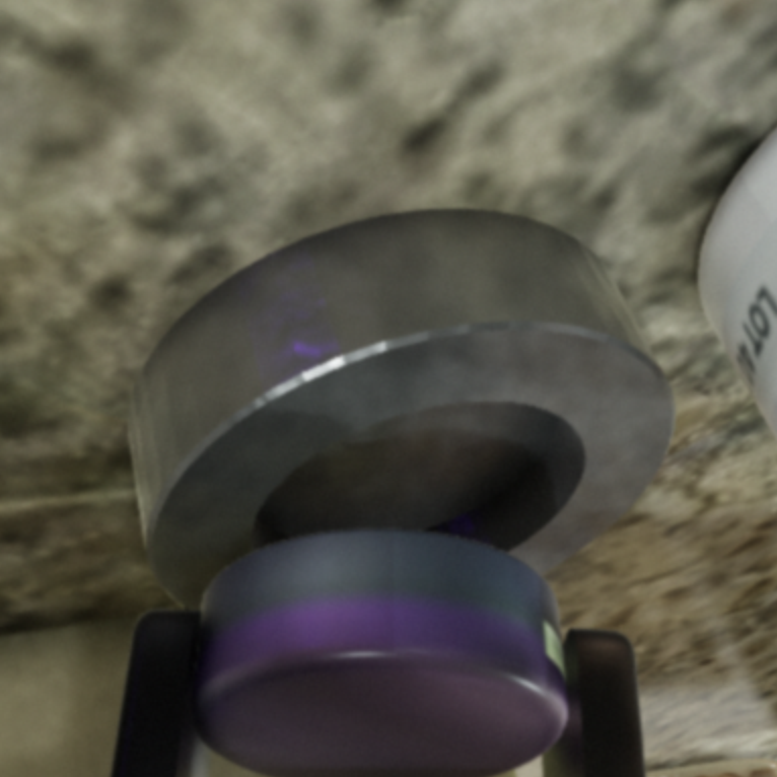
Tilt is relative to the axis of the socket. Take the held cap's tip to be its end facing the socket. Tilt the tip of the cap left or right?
Left
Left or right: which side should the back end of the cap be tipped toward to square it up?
Right
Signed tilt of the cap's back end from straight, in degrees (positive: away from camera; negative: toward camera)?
-3.0°
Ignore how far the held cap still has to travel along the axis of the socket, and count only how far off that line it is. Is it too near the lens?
Yes
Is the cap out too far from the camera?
No
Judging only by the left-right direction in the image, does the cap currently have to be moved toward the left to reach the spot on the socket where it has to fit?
No
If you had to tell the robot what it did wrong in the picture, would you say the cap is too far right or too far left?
I'd say it's too far left.
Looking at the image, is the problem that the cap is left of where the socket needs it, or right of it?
It's left of it.
